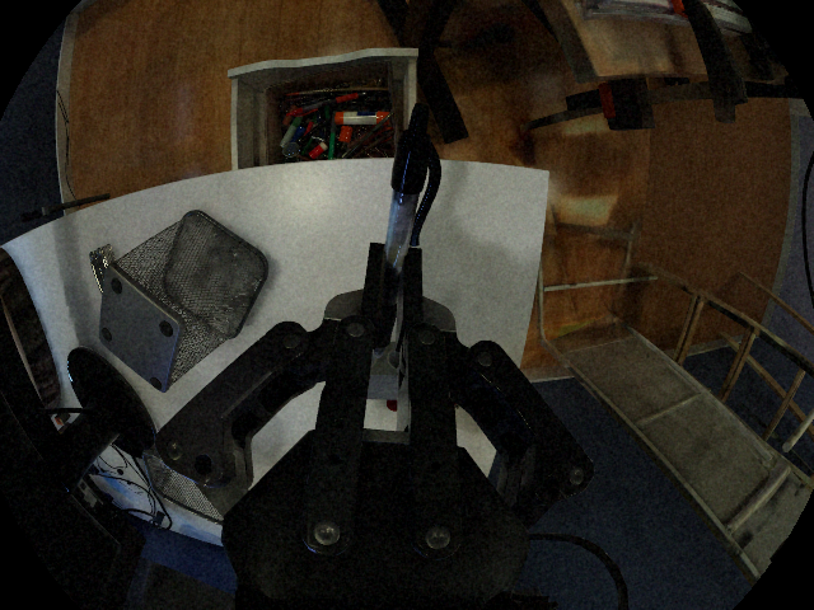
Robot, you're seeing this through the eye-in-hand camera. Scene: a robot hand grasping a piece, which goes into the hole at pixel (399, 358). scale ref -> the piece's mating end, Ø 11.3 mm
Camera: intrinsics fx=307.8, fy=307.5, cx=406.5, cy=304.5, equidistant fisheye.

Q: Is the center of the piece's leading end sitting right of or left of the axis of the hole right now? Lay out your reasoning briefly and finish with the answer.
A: Leading end at (378,355), hole at (399,358)
Gap along the axis ≈ 5.2 mm
Pushed straight in, it lands at (377,359)
Its miss has a component of 21.7 px left
Scale that way ≈ 1.57 px/mm
Offset = 21.7 / 1.57 = 13.8 mm
So: left
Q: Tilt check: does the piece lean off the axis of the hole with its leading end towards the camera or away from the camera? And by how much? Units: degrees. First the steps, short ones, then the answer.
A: If it were straight, the piece would be seen about 29° from end-on
It's seen about 28° from end-on
Its tail end leans 29 - 28 = 1° towards the camera, so its leading end points away from the camera
So: away, 1°
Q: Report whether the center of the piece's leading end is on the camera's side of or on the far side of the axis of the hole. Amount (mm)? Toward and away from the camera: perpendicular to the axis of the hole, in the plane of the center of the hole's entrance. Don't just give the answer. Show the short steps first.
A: Leading end at (378,355), hole at (399,358)
Gap along the axis ≈ 5.2 mm
Pushed straight in, it lands at (377,359)
Its miss has a component of 5.5 px towards the camera
Scale that way ≈ 1.37 px/mm
Offset = 5.5 / 1.37 = 4.0 mm
So: camera's side, 4.0 mm
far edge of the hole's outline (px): (401,349)
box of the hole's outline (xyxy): [388, 349, 410, 368]
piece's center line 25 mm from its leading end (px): (381,334)
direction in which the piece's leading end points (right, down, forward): [-0.15, 0.60, 0.78]
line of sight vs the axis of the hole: 29°
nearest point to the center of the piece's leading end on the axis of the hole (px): (400,354)
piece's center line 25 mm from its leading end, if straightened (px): (381,334)
